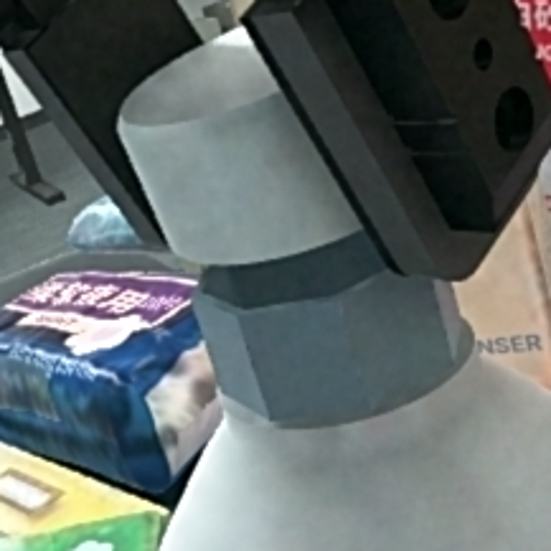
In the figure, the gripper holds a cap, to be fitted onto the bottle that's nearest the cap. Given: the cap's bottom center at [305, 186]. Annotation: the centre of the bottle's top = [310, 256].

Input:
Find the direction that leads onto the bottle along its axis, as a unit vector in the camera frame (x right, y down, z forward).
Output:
[0.33, 0.90, 0.29]

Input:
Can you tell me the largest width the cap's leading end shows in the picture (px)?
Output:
305 px

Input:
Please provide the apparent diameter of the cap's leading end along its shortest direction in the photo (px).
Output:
109 px

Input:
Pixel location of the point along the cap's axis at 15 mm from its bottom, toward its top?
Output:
[262, 75]

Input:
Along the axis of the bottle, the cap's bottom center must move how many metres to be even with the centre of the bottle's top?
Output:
0.0074 m

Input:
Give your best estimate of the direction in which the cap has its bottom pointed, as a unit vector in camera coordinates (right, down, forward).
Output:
[0.41, 0.85, 0.34]

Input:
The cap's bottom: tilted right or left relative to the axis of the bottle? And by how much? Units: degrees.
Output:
Right, 4.3 deg

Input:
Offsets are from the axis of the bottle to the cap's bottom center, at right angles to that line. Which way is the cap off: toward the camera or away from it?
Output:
Away from the camera, 4.2 mm.

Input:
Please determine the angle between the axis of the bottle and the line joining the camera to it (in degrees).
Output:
69.6 deg

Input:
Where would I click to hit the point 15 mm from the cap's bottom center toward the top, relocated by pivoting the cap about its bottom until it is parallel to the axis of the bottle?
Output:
[271, 69]

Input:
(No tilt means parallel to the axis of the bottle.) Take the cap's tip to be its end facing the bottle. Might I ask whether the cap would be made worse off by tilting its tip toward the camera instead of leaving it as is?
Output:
No

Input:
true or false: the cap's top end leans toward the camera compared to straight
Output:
true

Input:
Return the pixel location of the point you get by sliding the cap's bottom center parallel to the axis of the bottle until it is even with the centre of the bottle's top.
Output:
[321, 241]
